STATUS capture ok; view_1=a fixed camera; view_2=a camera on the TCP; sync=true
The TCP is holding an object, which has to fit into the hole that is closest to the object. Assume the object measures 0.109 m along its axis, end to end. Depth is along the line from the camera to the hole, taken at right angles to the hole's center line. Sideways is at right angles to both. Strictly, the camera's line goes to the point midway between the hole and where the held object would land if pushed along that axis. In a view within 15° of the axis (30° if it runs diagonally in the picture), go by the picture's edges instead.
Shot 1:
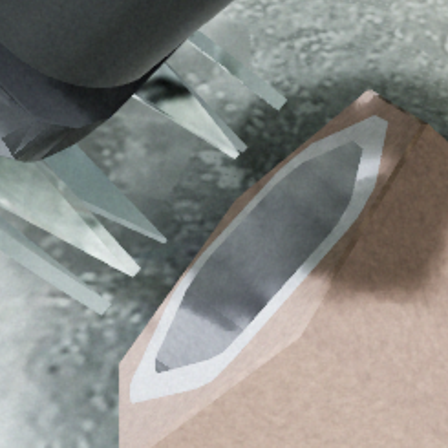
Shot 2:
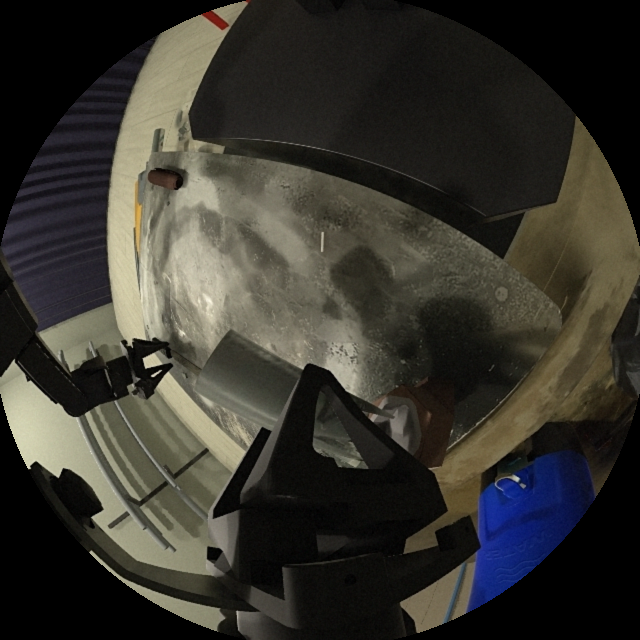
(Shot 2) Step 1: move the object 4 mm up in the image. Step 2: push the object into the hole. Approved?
Not yet. Swing the object's back end 11° down in the image, pivoting on its leading end. Then make that move, and slide it straight in.

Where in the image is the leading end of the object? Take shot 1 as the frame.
x=199, y=208

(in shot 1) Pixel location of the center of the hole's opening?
x=259, y=252

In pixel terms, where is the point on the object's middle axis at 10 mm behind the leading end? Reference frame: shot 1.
x=138, y=164

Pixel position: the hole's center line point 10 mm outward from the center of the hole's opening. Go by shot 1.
x=205, y=211

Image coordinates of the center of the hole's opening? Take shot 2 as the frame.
x=391, y=432

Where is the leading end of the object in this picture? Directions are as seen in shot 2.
x=376, y=437

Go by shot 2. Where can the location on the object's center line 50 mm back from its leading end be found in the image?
x=308, y=410

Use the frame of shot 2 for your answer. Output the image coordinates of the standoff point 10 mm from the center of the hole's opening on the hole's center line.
x=380, y=431

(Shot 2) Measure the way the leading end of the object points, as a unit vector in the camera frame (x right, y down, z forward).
[0.84, 0.50, 0.21]

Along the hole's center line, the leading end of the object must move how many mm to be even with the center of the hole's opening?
12 mm

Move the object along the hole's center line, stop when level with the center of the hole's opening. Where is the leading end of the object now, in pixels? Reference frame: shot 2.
x=390, y=438

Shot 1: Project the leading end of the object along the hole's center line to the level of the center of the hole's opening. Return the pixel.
x=265, y=258

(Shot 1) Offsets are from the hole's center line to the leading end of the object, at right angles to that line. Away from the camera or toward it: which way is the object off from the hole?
toward
